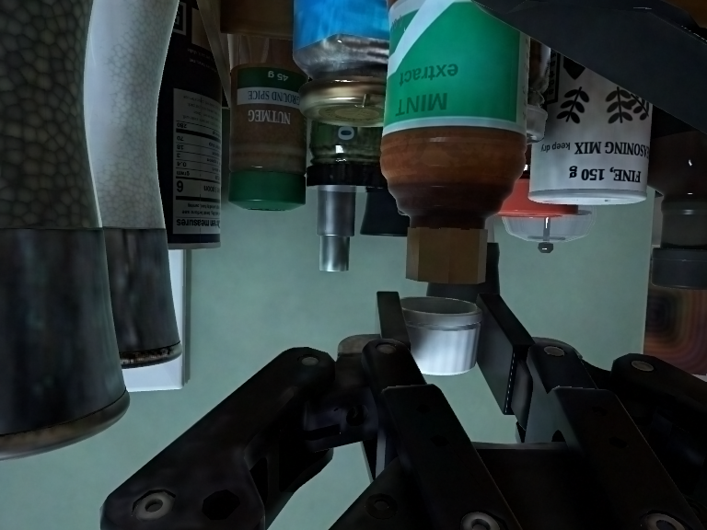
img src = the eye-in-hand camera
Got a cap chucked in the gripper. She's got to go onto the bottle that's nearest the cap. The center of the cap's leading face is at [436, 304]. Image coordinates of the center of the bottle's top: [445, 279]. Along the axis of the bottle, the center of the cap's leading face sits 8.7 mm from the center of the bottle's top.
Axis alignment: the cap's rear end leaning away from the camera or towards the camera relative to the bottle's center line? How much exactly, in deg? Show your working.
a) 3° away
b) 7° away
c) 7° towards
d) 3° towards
Leading end at [436, 304]
10 mm back along its center line: [434, 334]
If it were straight, that would be at [434, 335]
The difference has a component of 0.3 px away from the camera
At about 0.59 px/mm, that's 0.3 / 0.59 = 0.5 mm
Its rear end leans asin(0.5 / 10) = 3° that way, so its leading end points towards the camera
=> a
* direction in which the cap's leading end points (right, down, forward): [0.04, -0.99, -0.13]
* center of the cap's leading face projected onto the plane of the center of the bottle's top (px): [437, 278]
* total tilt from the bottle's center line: 3°
